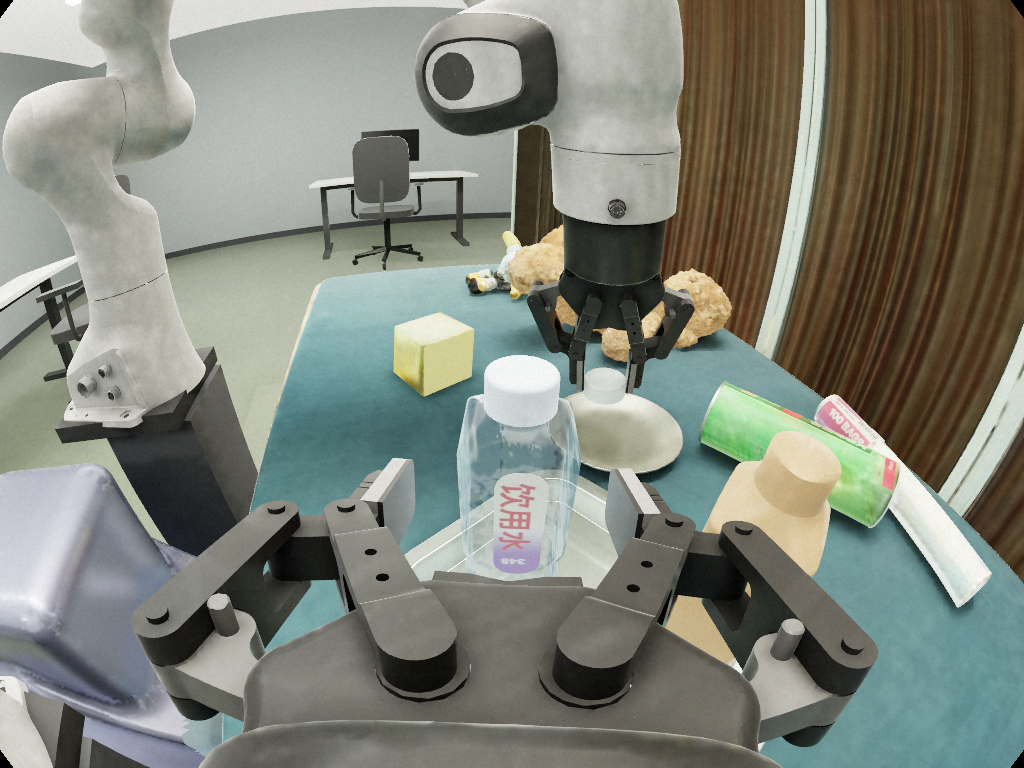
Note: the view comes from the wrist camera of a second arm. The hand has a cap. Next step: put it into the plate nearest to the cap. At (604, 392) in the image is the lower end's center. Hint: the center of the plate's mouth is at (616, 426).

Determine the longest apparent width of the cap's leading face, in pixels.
42
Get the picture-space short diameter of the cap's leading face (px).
23
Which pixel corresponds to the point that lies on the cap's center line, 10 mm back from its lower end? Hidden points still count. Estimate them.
(604, 383)
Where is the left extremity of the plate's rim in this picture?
(551, 413)
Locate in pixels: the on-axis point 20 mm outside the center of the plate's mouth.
(620, 408)
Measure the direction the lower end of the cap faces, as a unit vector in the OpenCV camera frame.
[0.03, 0.84, 0.54]
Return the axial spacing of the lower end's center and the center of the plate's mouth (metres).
0.0298
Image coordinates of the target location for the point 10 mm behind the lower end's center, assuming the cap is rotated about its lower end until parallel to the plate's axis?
(605, 383)
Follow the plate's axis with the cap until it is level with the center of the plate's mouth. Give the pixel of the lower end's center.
(599, 418)
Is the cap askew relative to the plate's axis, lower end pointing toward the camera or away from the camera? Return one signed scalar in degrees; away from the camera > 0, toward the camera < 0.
2.7
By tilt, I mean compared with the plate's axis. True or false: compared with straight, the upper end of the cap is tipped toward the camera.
True
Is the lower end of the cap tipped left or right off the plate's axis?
Right
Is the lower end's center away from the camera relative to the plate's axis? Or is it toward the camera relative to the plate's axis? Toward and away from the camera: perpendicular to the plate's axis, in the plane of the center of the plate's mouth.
Away
